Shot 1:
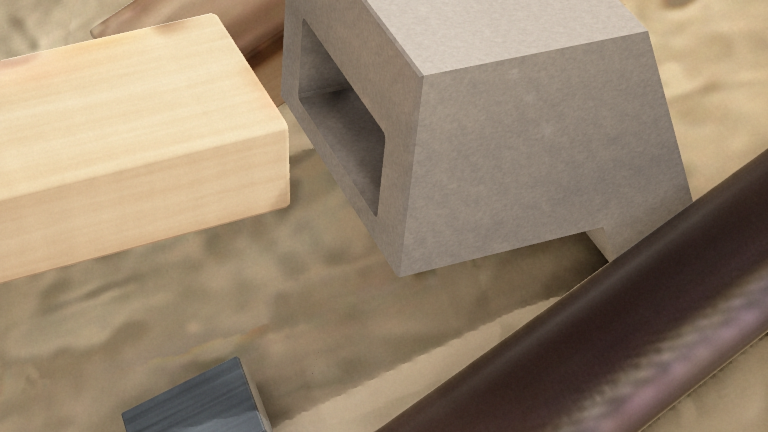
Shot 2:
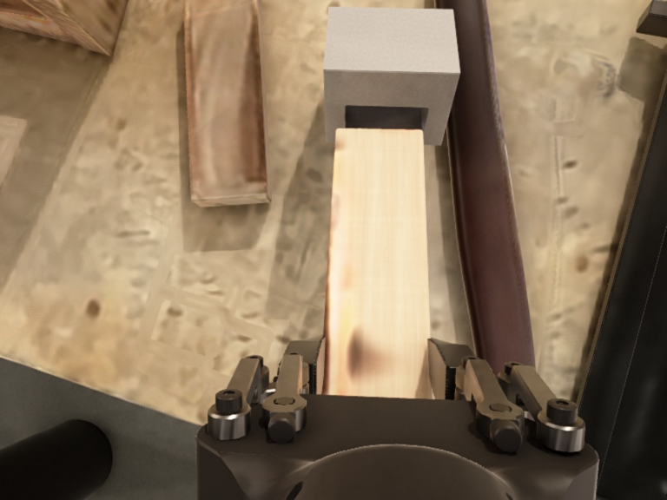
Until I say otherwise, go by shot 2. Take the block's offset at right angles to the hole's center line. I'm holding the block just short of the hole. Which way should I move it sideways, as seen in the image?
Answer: Right.

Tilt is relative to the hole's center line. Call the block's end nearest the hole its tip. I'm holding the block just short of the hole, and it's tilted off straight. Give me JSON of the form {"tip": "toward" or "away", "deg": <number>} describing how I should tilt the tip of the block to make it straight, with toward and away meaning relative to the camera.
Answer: {"tip": "away", "deg": 3.2}

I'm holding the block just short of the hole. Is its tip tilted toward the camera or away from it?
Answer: Toward the camera.

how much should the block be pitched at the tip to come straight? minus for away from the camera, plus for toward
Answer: -3.2°

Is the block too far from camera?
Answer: No

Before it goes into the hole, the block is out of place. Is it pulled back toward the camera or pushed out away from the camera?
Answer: Pulled back

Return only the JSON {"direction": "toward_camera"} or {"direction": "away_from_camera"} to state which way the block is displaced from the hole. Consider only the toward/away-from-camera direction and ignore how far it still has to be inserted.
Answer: {"direction": "toward_camera"}

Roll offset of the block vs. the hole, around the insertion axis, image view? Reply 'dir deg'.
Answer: ccw 1.5

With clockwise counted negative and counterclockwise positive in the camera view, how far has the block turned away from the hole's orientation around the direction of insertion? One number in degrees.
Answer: +1.5°

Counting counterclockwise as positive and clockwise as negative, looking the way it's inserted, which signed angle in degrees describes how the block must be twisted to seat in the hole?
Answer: -1.5°
